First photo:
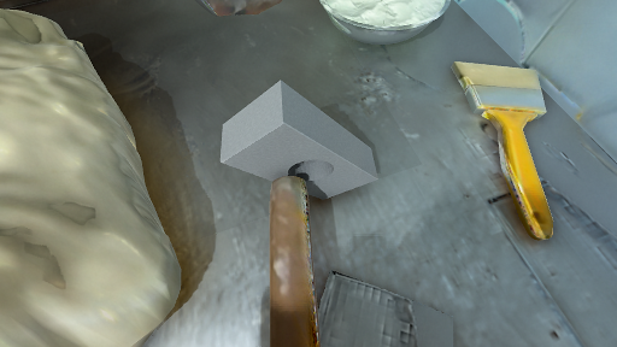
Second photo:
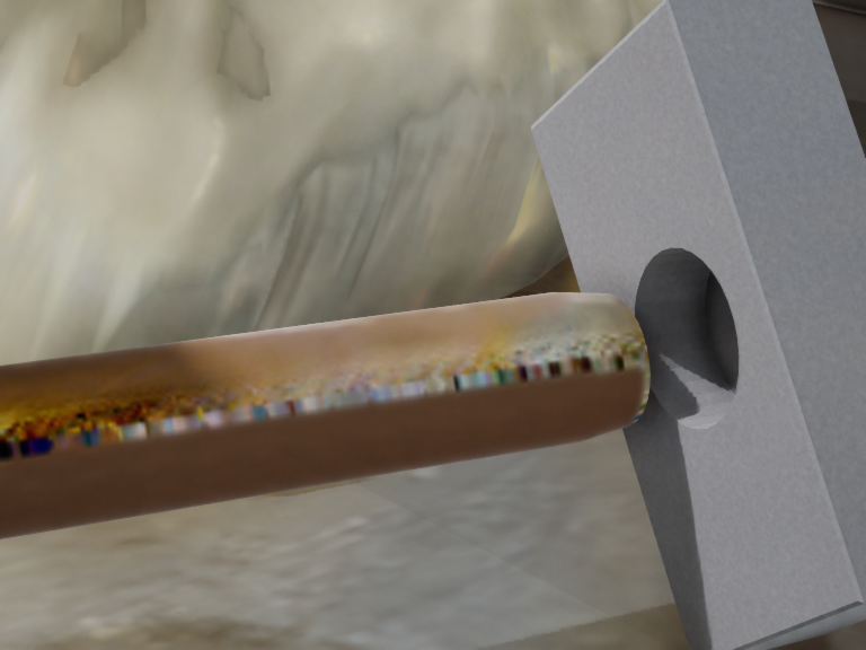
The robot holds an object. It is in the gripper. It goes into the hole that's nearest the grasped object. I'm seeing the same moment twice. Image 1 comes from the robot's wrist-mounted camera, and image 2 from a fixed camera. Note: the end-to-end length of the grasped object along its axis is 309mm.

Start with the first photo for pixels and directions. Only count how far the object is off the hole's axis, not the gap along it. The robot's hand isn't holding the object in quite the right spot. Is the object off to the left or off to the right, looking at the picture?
It's off to the left.
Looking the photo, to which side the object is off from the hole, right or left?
Left
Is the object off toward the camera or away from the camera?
away from the camera
